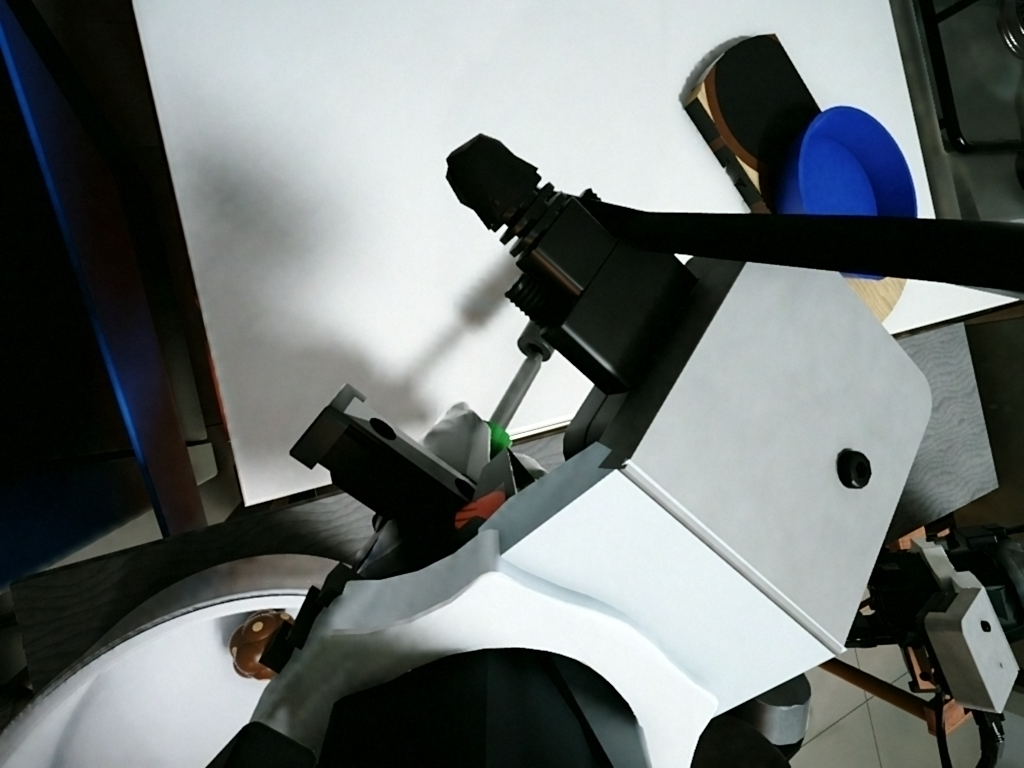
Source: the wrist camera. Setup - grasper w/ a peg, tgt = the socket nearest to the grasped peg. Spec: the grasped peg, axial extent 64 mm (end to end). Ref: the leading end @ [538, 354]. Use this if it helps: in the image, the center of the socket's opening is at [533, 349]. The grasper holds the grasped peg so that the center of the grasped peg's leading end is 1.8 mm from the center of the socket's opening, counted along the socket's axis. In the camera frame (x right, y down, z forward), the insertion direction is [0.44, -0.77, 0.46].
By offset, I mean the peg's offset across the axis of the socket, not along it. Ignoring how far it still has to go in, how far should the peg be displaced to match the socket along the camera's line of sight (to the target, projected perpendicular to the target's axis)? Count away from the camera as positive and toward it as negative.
+1.8 mm

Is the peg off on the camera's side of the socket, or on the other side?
the camera's side

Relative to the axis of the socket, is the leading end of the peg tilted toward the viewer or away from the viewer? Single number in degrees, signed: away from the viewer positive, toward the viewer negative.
0

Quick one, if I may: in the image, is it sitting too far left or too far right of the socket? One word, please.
right

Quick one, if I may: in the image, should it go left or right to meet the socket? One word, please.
left

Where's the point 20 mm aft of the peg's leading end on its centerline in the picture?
[515, 392]

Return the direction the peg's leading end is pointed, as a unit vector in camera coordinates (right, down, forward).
[0.45, -0.77, 0.45]

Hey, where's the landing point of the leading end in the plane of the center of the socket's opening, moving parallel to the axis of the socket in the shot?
[539, 350]
